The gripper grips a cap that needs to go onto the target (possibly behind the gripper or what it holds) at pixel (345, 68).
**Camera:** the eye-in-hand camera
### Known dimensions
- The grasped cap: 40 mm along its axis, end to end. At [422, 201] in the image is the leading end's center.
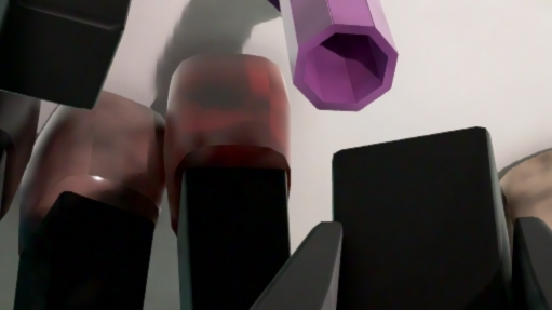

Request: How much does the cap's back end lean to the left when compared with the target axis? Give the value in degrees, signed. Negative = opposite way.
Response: +9

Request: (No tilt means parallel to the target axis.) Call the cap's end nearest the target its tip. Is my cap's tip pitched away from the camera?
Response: Yes.

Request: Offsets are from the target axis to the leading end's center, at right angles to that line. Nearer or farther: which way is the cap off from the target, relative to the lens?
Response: Farther

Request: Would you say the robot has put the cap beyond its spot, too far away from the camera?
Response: Yes

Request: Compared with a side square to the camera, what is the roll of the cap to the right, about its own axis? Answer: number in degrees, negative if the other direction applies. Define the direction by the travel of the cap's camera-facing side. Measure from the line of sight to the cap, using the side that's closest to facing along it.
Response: -7
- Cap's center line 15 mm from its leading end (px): [427, 286]
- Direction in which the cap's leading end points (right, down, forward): [-0.07, -0.46, 0.89]
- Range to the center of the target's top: 14.1 cm
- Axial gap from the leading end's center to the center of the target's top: 22 mm
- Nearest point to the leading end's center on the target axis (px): [369, 166]
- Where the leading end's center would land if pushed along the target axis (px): [392, 102]
